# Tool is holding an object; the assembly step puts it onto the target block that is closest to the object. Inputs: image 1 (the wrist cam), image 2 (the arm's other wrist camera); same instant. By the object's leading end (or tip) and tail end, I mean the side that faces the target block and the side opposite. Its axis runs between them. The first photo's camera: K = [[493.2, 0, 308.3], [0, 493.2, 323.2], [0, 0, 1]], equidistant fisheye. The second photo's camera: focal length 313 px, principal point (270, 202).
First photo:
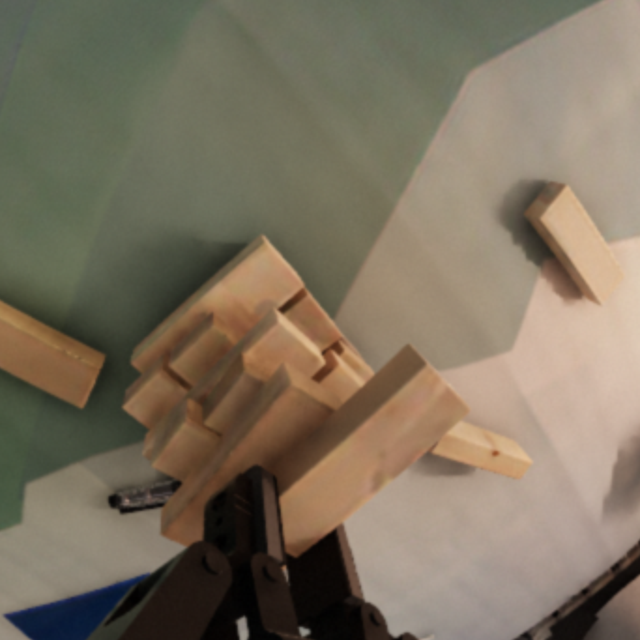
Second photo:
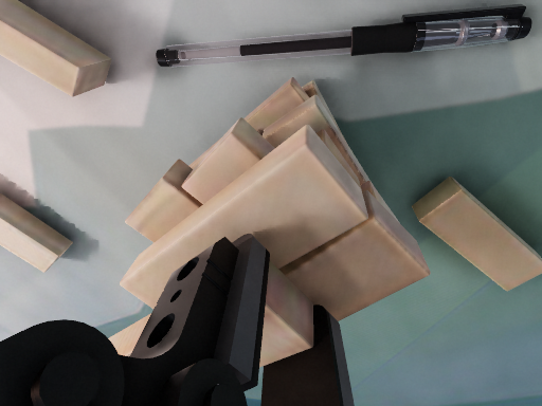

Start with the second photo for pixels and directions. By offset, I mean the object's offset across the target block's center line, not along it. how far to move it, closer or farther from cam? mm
closer, 31.4 mm
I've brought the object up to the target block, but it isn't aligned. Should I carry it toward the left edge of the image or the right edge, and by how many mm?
The right edge, 1.5 mm
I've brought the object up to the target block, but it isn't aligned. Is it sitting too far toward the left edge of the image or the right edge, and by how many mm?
The left edge, 1.5 mm
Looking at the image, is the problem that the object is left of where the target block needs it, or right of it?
It's left of it.
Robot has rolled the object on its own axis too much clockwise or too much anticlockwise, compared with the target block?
clockwise
